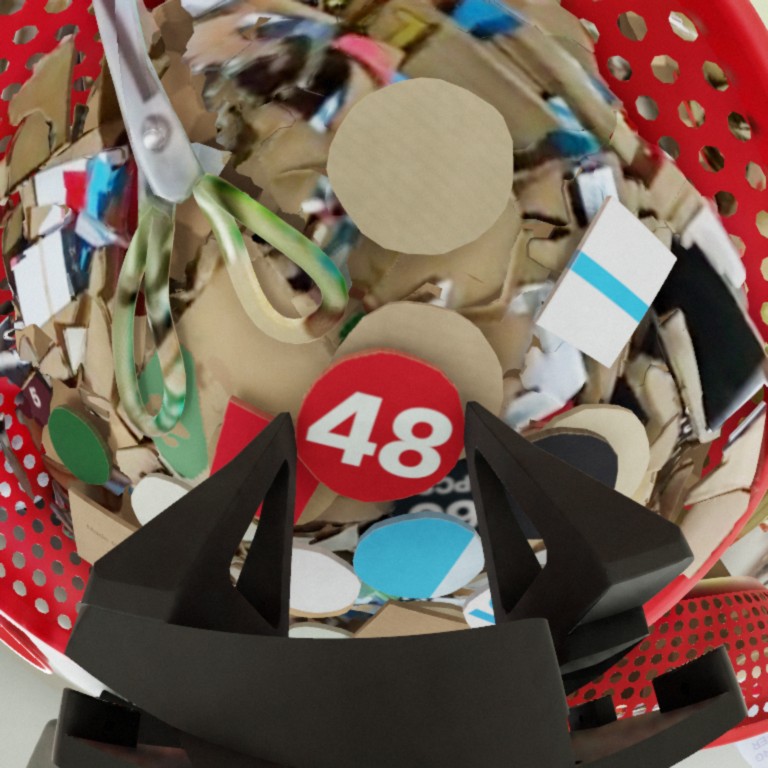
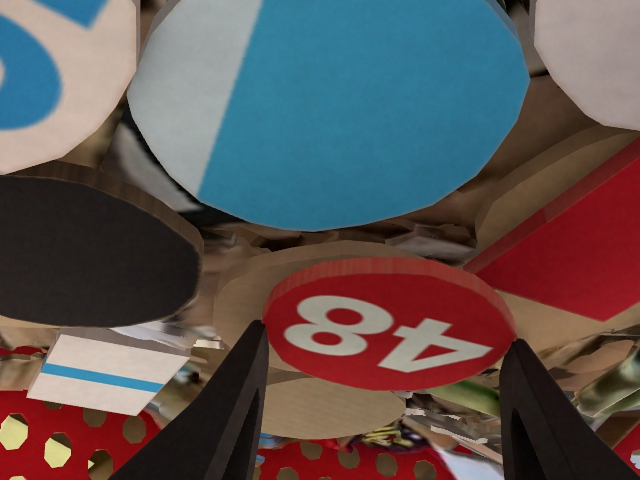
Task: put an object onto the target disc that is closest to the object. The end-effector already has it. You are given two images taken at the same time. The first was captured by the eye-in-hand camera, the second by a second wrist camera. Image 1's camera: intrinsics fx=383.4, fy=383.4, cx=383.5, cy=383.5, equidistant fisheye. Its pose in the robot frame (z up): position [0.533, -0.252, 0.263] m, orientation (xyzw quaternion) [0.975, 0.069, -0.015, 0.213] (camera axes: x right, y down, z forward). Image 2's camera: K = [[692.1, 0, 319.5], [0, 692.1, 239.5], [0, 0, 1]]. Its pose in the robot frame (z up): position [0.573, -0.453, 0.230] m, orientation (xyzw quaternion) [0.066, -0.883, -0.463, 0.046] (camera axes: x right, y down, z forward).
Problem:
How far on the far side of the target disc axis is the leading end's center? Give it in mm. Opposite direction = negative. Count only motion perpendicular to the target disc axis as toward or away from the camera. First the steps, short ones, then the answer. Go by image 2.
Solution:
Image 2: leading end at (387, 326), target disc at (332, 323)
Image 1: leading end at (379, 430), target disc at (416, 395)
Let g be the gap along the axis, d the offset away from image 2's camera, and s the offset to the right in image 2
s ≈ 12.7 mm
In image 2 it looks 0.9 mm out along the axis: 0.89 g + 0.46 d - 0.02 s = 0.9
In image 1 it looks 10.8 mm out along the axis: 0.44 g - 0.9 d + 0.03 s = 10.8
Solving: g = 5.8 mm, d = -8.7 mm
Answer: -8.7
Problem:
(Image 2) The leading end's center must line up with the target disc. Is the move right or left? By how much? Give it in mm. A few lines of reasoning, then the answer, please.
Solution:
Leading end at (387, 326), target disc at (332, 323)
Gap along the axis ≈ 5.9 mm
Pushed straight on, it lands at (385, 303)
Its miss has a component of 53.7 px right
Scale that way ≈ 4.23 px/mm
Offset = 53.7 / 4.23 = 12.7 mm
Answer: left, 12.7 mm
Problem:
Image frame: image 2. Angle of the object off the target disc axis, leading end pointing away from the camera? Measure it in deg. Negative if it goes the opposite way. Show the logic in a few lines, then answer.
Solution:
If it were straight, the object would be seen about 63° from end-on
It's seen about 62° from end-on
Its back end leans 63 - 62 = 1° towards the camera, so its leading end points away from the camera
Answer: 1
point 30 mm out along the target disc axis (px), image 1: (418, 447)
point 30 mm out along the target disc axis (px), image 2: (336, 446)
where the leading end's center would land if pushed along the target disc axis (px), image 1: (380, 421)
